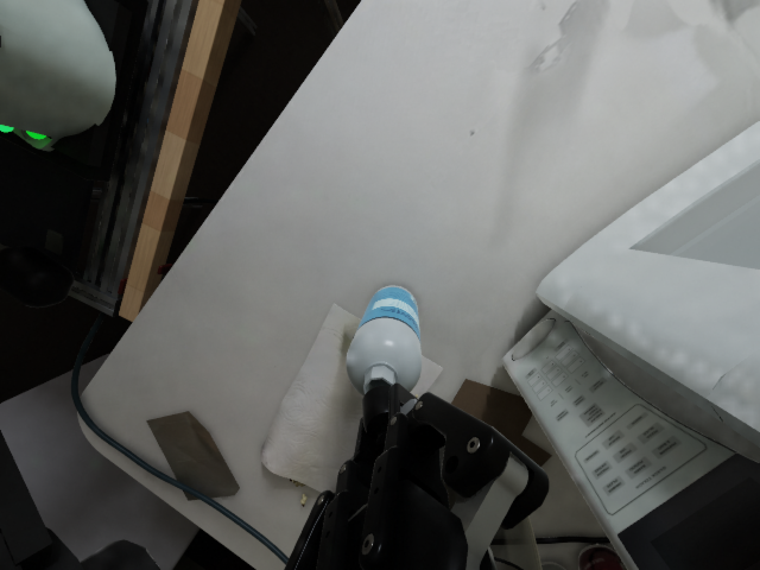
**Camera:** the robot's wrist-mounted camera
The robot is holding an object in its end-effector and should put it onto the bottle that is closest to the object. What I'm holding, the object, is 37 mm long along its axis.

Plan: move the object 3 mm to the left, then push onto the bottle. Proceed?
No. Tilt the object's back end 14° to the left and 6° toward the viewer, pivoting on its leading end. Then make that move, and slide it straight on.
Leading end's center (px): (381, 400)
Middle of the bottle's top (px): (378, 391)
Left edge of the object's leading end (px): (361, 400)
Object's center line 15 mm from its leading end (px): (385, 418)
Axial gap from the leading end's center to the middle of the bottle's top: 9 mm
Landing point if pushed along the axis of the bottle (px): (383, 393)
